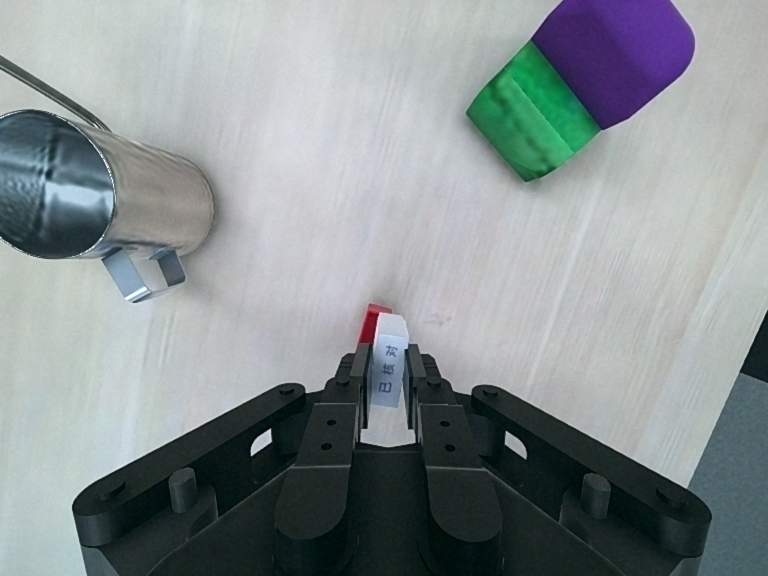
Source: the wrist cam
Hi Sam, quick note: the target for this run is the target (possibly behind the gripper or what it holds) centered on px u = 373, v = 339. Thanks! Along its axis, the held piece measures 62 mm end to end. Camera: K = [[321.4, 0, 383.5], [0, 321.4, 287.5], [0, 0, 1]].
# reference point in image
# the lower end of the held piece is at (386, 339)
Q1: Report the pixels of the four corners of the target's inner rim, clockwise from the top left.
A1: (368, 311), (392, 317), (377, 367), (354, 360)
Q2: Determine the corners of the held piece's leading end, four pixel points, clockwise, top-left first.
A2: (379, 312), (402, 315), (393, 367), (371, 363)
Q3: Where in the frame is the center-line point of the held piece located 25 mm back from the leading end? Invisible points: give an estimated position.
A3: (387, 350)
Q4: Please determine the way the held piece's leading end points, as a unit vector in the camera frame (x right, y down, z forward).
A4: [0.00, -0.07, 1.00]
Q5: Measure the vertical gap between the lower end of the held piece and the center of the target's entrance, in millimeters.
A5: 3
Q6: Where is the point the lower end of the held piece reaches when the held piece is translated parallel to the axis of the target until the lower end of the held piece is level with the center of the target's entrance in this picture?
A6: (386, 338)
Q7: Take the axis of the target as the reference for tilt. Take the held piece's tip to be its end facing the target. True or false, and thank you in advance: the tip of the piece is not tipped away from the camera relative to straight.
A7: False
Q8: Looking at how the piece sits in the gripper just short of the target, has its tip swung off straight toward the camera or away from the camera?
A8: Its tip has swung 5.3° away from the camera.
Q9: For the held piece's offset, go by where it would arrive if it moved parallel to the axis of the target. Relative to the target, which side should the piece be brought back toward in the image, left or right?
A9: Left
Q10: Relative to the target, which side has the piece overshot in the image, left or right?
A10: Right
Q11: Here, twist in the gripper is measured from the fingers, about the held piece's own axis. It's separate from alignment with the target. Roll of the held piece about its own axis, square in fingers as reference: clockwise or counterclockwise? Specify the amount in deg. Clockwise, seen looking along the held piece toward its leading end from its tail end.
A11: 8.8° clockwise
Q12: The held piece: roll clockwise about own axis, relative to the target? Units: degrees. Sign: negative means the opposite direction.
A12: -7.0
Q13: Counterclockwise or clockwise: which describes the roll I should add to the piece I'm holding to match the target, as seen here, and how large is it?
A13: Clockwise, 7.0°.
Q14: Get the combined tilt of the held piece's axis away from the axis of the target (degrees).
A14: 5.3
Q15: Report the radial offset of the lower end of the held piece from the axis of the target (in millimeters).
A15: 9
